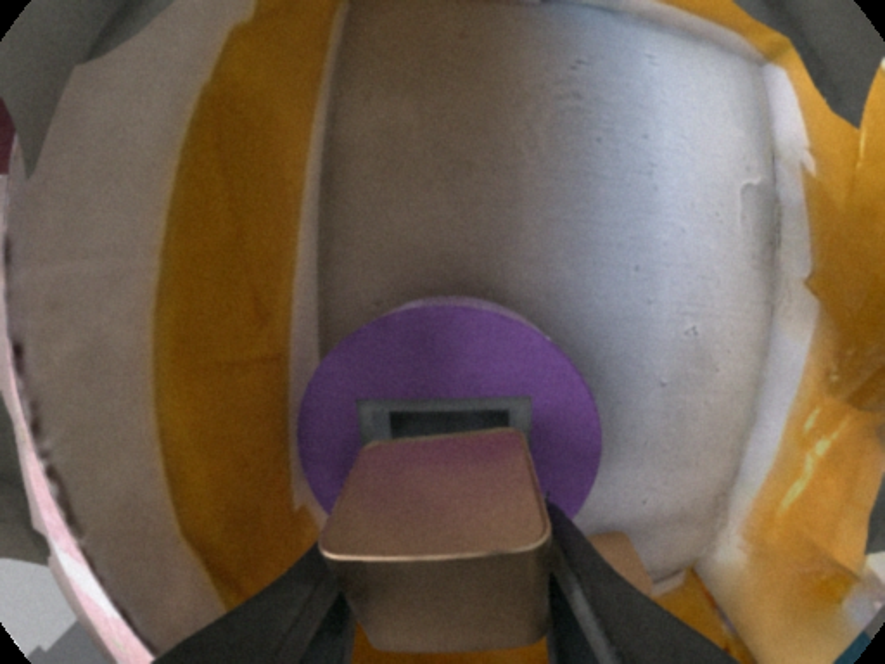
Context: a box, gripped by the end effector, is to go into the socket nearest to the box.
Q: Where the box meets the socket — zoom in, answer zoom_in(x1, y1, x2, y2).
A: zoom_in(310, 274, 700, 664)
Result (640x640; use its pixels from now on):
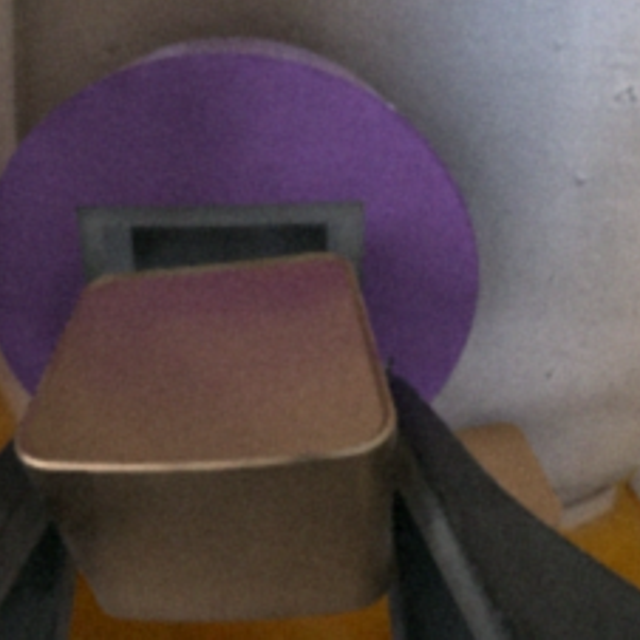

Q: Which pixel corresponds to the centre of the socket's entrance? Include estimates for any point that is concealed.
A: [223, 316]

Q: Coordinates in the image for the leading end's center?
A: [231, 351]

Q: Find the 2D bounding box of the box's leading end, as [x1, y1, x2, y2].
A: [98, 246, 347, 429]

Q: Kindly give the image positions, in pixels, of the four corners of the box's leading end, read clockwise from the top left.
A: [98, 271], [336, 246], [347, 412], [145, 429]

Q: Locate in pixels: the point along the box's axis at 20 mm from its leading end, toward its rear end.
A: [227, 425]

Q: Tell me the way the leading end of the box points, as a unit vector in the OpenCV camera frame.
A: [0.05, -0.24, 0.97]

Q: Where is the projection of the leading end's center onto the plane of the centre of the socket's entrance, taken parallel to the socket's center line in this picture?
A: [234, 318]

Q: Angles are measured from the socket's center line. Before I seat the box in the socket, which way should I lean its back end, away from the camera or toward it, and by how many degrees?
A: Toward the camera, by 4 degrees.

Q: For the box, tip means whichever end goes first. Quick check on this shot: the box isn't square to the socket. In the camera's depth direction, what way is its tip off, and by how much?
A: Toward the camera, 4°

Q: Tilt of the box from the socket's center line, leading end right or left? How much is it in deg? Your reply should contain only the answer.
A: 2° left

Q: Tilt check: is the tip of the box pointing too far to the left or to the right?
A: left

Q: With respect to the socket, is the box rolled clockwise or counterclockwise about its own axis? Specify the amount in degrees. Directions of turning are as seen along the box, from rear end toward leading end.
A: 6° counterclockwise

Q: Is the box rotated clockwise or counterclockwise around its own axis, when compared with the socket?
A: counterclockwise

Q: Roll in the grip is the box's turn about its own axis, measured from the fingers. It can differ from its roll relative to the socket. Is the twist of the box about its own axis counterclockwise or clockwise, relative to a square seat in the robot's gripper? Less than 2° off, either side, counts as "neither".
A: counterclockwise

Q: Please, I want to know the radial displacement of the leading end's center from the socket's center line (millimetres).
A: 2

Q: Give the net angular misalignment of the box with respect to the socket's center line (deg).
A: 4
